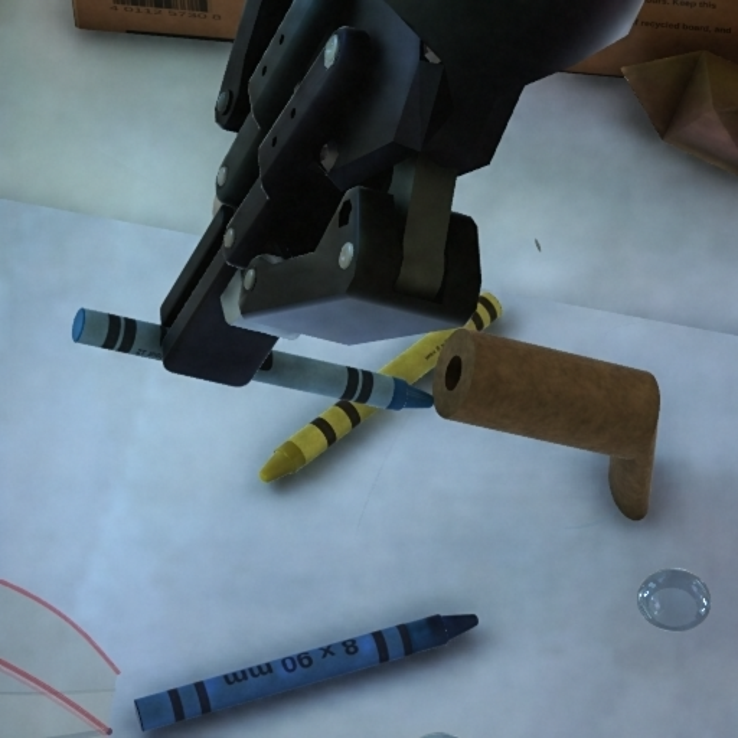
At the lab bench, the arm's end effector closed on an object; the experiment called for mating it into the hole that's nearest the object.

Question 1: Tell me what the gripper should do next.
Move the object 7.9 mm toward the top of the picture and 1.6 mm nearer to the camera. Then guide it straight in.
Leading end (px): (433, 402)
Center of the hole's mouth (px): (453, 373)
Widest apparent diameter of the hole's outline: 36 px
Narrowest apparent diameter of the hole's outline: 15 px
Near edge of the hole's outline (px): (460, 374)
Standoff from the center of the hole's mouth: 2.8 mm
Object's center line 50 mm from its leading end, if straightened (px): (242, 359)
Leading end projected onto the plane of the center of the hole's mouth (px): (443, 404)
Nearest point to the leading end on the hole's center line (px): (443, 370)
